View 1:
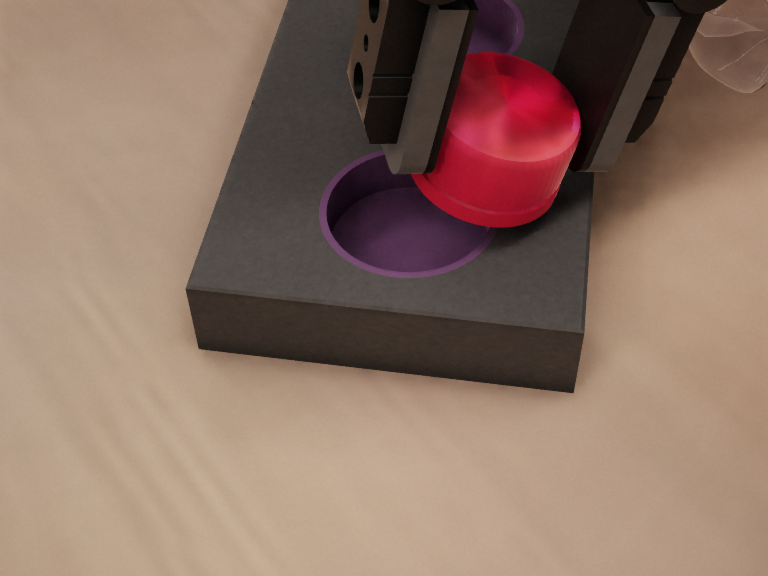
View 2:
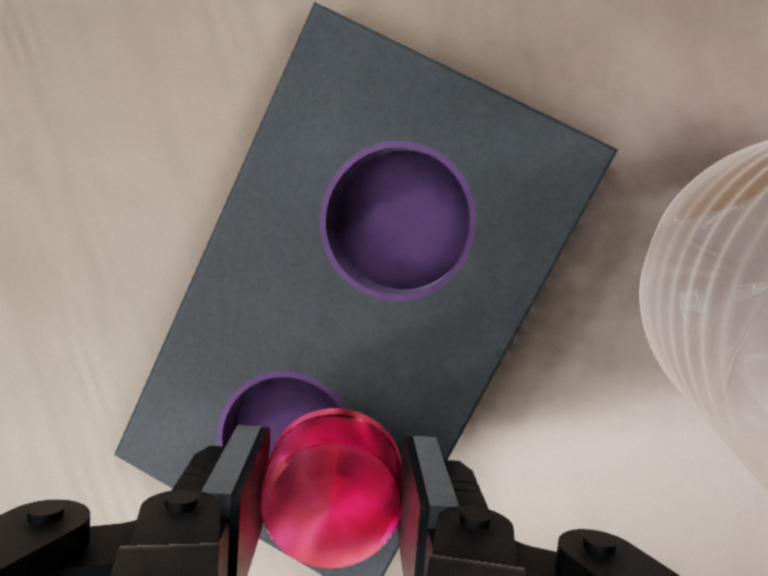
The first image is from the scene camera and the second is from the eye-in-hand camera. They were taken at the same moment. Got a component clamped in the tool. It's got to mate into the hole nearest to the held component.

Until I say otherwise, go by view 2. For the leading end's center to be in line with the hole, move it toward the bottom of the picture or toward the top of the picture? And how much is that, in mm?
2.2 mm up
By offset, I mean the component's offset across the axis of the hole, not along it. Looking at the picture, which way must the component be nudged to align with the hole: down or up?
Up
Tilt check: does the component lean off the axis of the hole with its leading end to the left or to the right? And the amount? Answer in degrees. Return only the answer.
11° left
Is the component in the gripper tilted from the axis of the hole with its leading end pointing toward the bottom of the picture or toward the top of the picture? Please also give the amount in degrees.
6° up
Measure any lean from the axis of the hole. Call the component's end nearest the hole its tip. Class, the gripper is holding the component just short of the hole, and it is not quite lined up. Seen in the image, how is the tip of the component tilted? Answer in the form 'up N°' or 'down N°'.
up 6°
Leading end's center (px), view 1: (483, 168)
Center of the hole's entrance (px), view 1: (409, 209)
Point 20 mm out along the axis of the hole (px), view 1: (409, 132)
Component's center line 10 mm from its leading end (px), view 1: (497, 131)
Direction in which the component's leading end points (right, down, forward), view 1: [-0.20, 0.61, 0.77]
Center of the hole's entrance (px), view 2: (286, 443)
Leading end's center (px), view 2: (335, 469)
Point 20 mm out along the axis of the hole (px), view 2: (257, 475)
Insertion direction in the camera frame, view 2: [0.18, -0.12, 0.98]
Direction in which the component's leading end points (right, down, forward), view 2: [-0.02, -0.23, 0.97]
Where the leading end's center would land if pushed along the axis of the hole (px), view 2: (344, 456)
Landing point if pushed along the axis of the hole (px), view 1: (481, 200)
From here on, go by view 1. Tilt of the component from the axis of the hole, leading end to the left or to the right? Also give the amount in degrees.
13° left
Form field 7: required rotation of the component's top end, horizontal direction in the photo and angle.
Left, 13°
